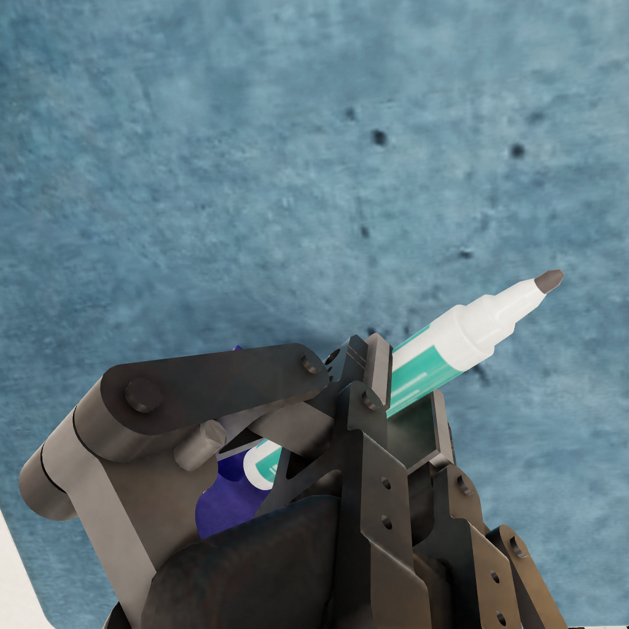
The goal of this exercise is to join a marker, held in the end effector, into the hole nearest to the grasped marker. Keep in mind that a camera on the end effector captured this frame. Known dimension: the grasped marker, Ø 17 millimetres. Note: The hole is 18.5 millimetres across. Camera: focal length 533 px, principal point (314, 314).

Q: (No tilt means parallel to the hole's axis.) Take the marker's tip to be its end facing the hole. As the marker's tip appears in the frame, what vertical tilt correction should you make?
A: Tip tilted down

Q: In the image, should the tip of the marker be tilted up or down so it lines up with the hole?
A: down

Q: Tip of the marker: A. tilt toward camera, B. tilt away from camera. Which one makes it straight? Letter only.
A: A

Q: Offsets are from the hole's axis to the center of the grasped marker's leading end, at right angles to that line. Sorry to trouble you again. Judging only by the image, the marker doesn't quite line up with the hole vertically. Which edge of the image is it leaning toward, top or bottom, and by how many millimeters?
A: Bottom, 10.9 mm

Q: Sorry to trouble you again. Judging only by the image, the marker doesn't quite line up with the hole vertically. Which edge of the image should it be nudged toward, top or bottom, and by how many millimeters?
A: Top, 10.9 mm

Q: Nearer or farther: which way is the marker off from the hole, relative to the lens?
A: Nearer

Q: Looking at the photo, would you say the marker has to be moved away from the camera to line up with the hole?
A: Yes

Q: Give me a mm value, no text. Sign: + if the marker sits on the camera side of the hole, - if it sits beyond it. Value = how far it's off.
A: 2.8
